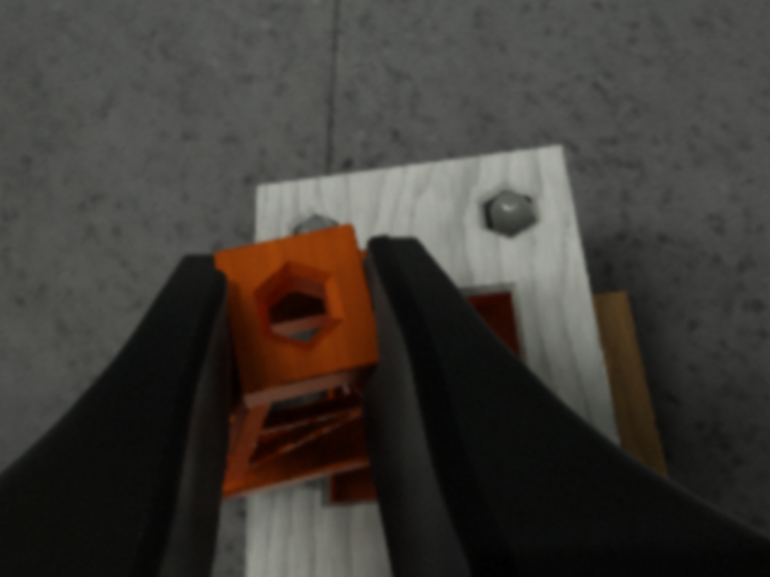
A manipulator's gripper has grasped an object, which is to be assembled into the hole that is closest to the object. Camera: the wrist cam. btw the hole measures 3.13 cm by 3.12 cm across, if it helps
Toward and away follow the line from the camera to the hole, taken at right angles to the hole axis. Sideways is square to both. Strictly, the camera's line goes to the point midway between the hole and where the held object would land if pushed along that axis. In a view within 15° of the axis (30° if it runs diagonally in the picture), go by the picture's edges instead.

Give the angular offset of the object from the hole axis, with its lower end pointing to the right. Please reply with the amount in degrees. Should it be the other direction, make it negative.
-8.2

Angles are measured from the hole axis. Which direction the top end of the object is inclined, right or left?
It is inclined to the right.

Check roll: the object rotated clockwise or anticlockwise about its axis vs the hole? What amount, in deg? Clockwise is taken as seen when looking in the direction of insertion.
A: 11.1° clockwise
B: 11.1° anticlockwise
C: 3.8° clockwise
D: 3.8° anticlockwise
B

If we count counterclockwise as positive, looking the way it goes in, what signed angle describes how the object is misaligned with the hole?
11.1°

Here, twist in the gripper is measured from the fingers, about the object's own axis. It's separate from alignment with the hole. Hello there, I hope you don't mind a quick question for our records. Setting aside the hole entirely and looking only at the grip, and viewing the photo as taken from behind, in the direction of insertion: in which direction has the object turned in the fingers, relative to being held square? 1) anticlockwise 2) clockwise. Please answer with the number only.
1

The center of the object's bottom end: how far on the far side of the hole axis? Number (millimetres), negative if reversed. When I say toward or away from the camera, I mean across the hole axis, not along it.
+7.9

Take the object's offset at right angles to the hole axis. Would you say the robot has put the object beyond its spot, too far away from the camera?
Yes

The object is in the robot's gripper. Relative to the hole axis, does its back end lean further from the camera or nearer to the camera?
nearer

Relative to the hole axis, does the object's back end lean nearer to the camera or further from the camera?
nearer

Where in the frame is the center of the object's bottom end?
(296, 376)

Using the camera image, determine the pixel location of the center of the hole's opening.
(423, 389)

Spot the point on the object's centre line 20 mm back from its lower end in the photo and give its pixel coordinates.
(297, 346)

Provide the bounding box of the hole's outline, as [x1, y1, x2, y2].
[321, 284, 542, 504]

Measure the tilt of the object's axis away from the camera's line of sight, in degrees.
11.2

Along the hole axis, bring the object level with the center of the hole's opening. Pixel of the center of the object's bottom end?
(309, 396)
